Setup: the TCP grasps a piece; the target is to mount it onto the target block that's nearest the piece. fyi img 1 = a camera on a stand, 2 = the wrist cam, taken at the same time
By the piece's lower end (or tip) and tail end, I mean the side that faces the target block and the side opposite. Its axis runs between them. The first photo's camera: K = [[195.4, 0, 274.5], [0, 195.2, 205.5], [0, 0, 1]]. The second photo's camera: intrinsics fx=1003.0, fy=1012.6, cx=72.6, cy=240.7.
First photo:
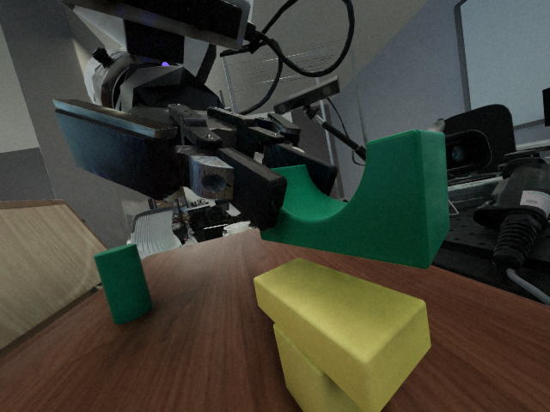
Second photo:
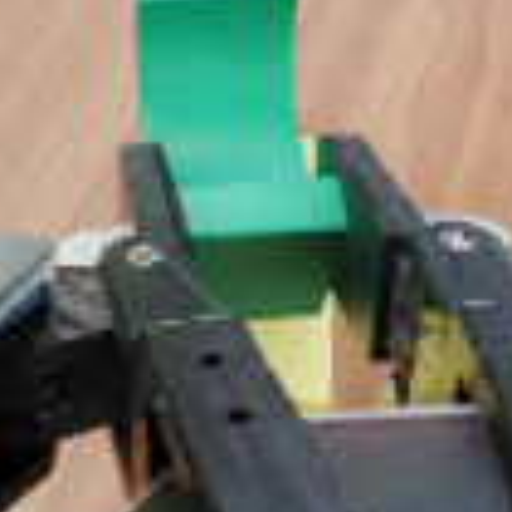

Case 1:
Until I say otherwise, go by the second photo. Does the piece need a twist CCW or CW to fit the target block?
It needs a 10° twist CW.
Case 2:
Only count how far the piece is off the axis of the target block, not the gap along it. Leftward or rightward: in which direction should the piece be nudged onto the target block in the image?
Rightward
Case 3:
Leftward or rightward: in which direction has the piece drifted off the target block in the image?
Leftward
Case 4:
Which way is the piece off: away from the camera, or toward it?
away
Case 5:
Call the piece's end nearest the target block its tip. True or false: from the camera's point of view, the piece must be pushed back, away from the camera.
False
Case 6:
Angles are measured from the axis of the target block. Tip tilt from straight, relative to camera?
2° toward the camera.
